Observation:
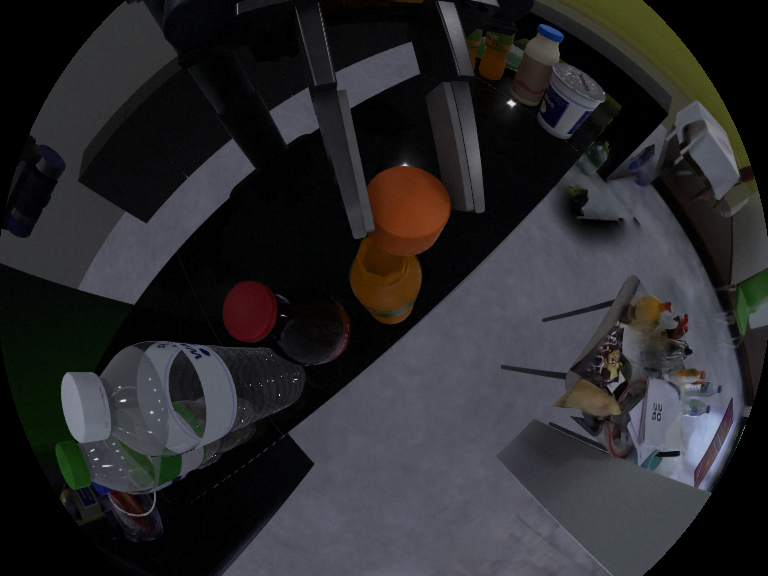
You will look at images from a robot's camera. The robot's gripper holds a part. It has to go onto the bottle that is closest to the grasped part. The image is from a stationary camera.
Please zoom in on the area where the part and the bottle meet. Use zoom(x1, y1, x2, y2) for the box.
zoom(350, 150, 510, 310)
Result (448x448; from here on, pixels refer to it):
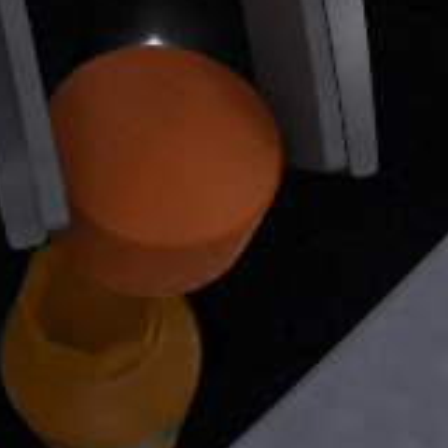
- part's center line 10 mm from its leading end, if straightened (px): (148, 164)
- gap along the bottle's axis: 29.2 mm
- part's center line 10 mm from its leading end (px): (157, 164)
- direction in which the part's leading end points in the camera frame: [-0.06, 0.22, 0.97]
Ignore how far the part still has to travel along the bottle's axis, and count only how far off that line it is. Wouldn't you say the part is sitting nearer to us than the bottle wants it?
No
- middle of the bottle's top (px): (89, 292)
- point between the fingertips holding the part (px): (183, 191)
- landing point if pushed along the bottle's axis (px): (146, 268)
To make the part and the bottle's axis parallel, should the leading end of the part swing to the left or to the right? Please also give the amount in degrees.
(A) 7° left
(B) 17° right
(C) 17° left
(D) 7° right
D
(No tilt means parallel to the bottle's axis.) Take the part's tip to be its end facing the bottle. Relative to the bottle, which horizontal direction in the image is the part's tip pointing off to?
Left
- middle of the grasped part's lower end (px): (147, 197)
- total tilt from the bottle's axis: 7°
